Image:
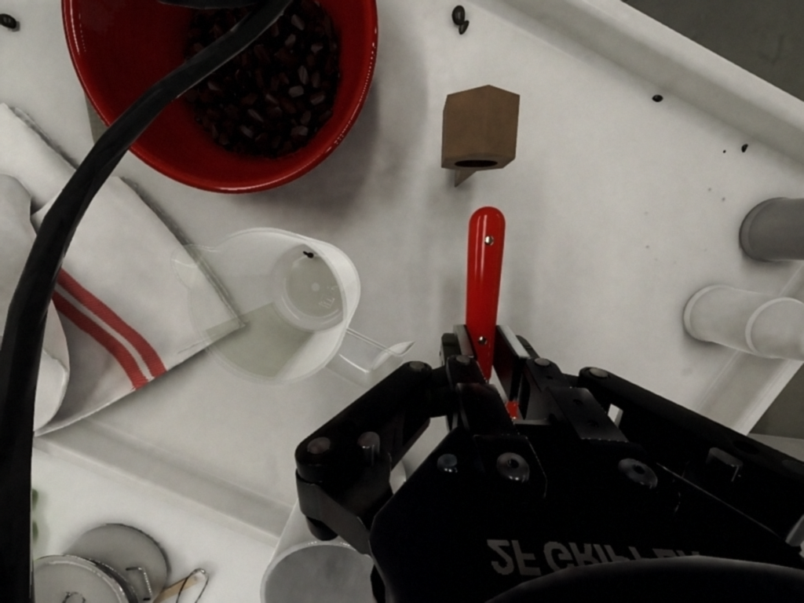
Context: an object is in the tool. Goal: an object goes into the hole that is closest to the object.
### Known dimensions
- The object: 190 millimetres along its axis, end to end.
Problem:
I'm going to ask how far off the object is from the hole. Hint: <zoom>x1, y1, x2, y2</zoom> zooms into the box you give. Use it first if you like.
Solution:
<zoom>400, 130, 610, 340</zoom>
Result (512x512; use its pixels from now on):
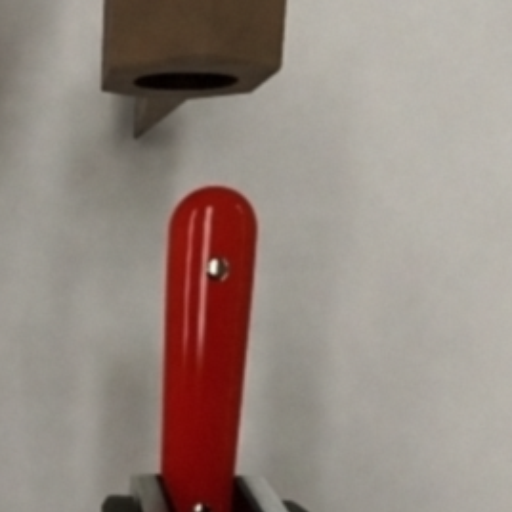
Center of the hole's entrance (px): (185, 81)
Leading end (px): (215, 186)
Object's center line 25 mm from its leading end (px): (207, 312)
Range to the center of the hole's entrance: 17.4 cm
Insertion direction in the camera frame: [0.01, -0.98, -0.19]
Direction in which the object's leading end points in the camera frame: [0.03, -0.99, -0.14]
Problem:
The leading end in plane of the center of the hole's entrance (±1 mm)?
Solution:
No
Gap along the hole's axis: 21.0 mm
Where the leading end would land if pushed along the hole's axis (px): (222, 73)
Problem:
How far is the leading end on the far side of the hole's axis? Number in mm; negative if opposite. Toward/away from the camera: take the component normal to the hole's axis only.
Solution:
-5.2
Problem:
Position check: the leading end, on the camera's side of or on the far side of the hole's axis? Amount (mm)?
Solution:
5.2 mm to the camera's side
